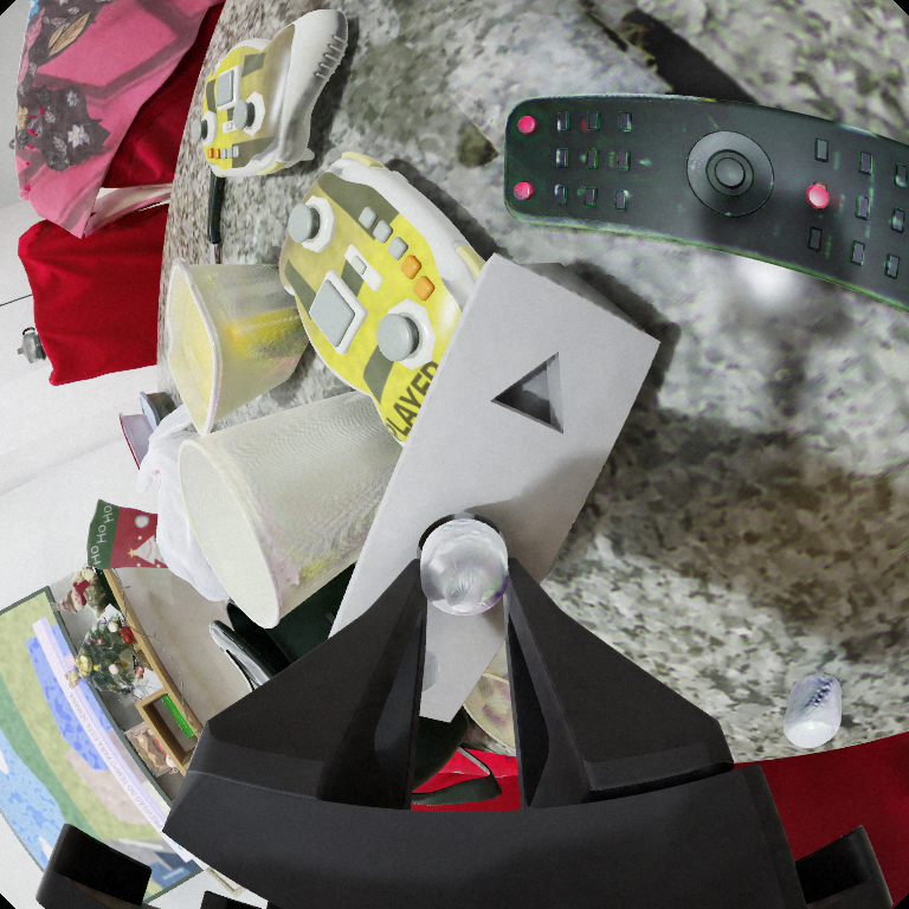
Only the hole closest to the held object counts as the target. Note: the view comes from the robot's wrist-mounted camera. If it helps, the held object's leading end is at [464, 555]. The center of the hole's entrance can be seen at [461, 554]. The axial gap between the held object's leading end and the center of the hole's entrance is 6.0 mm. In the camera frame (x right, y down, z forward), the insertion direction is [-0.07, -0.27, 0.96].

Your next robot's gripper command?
Tilt the held object's tail end 6 degrees right, pivoting on its leading end. Shift the held object 2.7 mm farther from the camera. Then guide it straight in.
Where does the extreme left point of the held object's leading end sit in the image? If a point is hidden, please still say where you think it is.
[423, 561]
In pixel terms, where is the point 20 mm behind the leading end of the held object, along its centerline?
[463, 597]
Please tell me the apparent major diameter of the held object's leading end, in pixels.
85 px
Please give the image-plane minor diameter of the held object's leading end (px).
73 px
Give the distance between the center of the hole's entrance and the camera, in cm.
12.5 cm
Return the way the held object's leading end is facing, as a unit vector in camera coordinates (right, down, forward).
[0.03, -0.26, 0.96]
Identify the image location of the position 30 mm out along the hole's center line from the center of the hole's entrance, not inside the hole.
[473, 616]
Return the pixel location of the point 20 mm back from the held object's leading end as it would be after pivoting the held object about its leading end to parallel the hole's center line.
[472, 597]
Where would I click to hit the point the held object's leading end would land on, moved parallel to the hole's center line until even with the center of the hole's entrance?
[462, 545]
